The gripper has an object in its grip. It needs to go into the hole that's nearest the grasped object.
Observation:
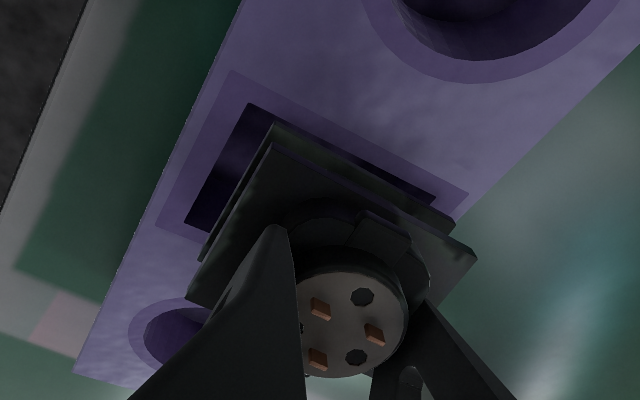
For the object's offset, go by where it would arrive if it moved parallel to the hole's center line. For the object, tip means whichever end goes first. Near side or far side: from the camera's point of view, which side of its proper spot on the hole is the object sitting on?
Far side

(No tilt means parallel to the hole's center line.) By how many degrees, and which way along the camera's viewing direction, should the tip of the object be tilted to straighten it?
13.8° toward the camera

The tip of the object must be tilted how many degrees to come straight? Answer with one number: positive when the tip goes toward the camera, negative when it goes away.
+13.8°

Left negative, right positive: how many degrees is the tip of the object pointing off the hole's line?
-3.6°

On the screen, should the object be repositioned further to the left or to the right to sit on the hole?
It should be repositioned further to the left.

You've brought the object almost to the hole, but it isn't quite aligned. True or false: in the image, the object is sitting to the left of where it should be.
False

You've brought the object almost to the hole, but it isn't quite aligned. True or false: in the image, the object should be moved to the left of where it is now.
True
